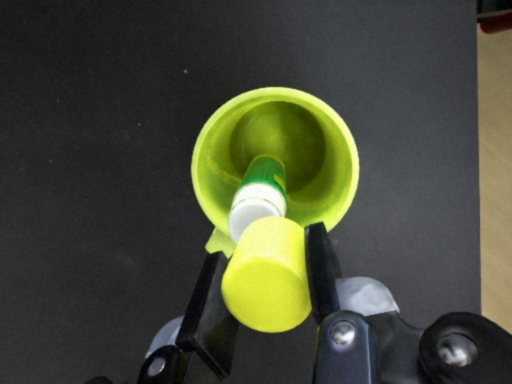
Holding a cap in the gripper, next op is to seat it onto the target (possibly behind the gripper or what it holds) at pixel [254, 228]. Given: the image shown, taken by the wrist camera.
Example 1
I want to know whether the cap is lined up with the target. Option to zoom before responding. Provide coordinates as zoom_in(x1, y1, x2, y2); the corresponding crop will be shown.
zoom_in(210, 180, 360, 330)
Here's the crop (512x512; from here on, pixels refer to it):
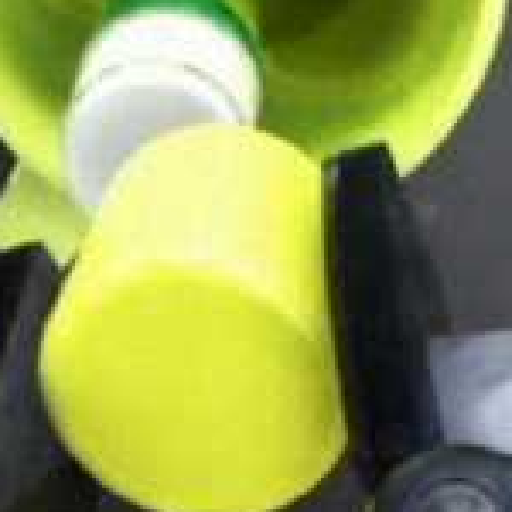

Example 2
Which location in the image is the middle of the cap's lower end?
(223, 240)

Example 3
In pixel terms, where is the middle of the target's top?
(151, 165)

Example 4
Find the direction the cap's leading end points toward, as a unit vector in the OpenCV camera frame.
[0.17, -0.31, 0.93]

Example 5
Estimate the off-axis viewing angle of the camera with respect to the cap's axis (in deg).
30.4°

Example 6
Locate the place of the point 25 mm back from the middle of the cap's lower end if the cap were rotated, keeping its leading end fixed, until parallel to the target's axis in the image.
(217, 370)

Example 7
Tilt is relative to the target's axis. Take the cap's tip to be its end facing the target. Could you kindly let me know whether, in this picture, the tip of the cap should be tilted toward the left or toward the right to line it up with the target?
The tip should be tilted toward the left.

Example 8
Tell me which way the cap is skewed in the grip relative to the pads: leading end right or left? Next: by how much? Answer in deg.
Left, 0.5°

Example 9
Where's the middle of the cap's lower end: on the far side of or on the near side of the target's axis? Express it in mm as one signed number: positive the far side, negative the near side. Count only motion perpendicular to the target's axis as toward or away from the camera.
+2.2

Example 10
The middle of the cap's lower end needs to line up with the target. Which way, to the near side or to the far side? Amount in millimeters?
Near side, 2.2 mm
